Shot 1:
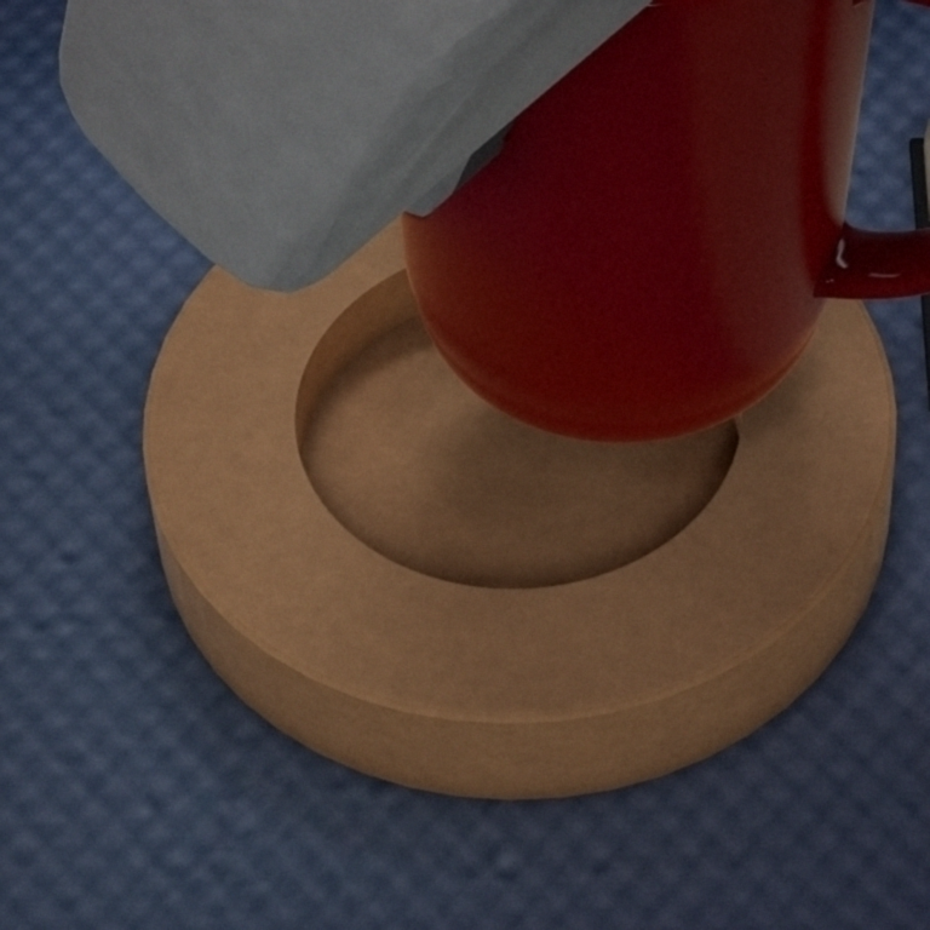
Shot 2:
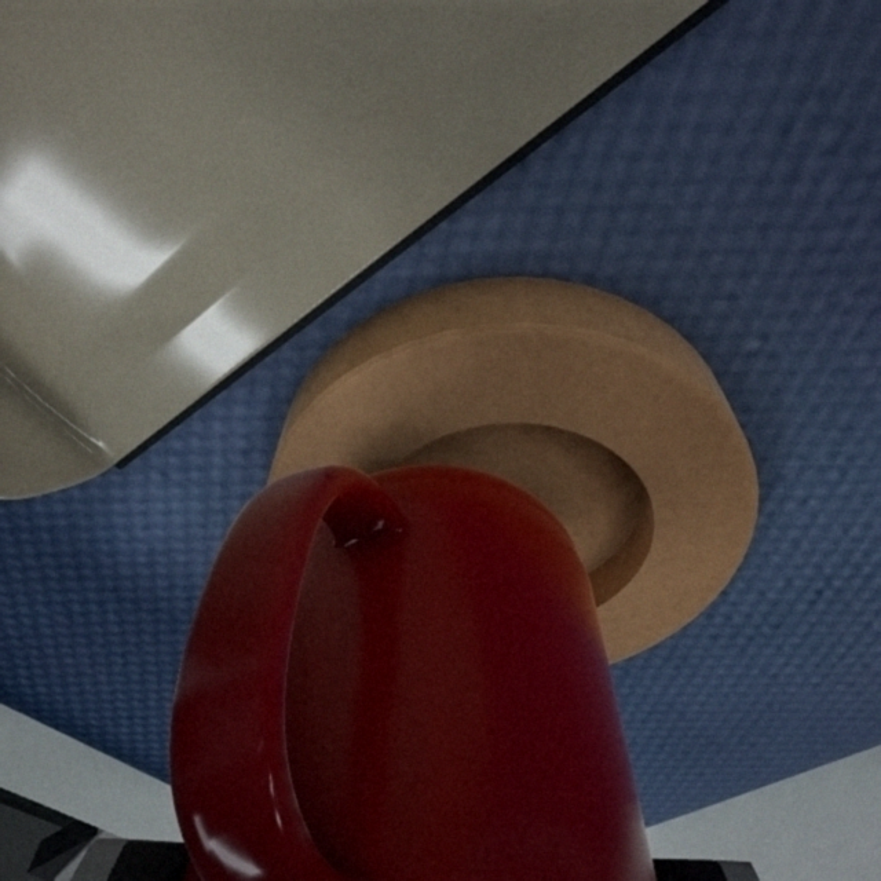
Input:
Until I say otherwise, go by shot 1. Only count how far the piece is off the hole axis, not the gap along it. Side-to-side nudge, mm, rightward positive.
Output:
-16.2 mm
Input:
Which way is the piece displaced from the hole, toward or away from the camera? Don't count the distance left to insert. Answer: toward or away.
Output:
away
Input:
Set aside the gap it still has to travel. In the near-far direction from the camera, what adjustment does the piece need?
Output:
Move it nearer the camera.
